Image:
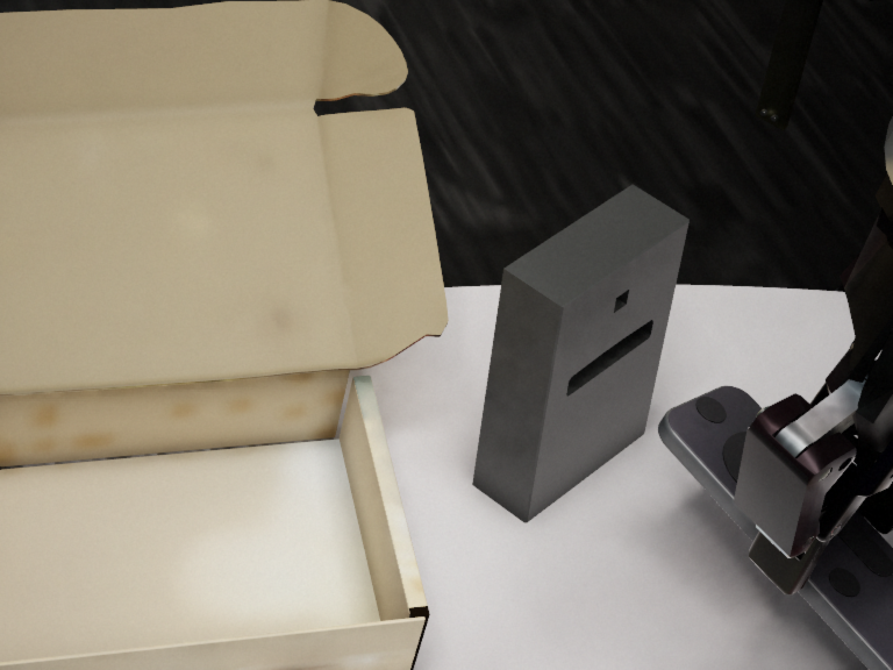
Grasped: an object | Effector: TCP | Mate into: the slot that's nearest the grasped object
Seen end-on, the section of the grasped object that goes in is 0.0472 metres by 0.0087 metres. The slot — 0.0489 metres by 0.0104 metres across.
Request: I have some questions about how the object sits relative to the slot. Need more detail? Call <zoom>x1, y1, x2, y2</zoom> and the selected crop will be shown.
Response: <zoom>413, 190, 893, 670</zoom>
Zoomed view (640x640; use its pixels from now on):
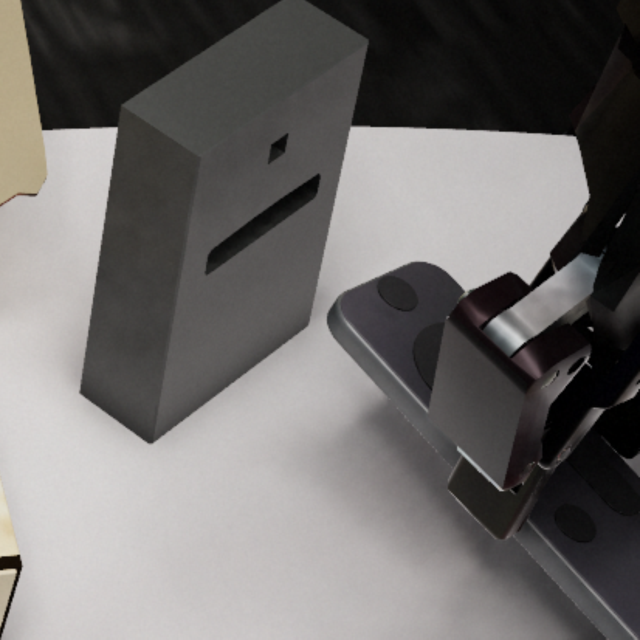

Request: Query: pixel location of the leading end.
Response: [371, 283]

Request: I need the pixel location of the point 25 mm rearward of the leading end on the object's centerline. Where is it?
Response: [432, 349]

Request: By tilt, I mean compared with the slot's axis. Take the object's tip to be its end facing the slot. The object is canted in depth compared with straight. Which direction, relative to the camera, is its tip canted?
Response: Toward the camera

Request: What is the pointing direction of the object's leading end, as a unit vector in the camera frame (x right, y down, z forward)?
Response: [-0.62, -0.70, 0.35]

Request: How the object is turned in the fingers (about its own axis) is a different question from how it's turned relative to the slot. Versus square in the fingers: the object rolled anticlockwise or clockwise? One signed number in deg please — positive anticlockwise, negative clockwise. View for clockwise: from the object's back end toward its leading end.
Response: -11

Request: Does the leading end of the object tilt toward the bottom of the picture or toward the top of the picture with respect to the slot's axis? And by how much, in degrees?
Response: 13 degrees up

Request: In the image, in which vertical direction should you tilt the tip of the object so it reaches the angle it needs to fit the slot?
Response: Down

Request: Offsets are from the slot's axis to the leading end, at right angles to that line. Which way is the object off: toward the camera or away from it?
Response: Away from the camera, 6.5 mm.

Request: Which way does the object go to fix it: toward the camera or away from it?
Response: Toward the camera, 6.5 mm.

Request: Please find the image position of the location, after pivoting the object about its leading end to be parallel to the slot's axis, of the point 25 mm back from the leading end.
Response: [444, 332]

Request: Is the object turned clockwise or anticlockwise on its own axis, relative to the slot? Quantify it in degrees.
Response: 11 degrees clockwise

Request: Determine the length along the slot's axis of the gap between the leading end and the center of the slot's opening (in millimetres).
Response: 33.6

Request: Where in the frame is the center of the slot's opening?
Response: [263, 222]

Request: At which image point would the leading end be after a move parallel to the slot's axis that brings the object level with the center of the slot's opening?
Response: [276, 220]
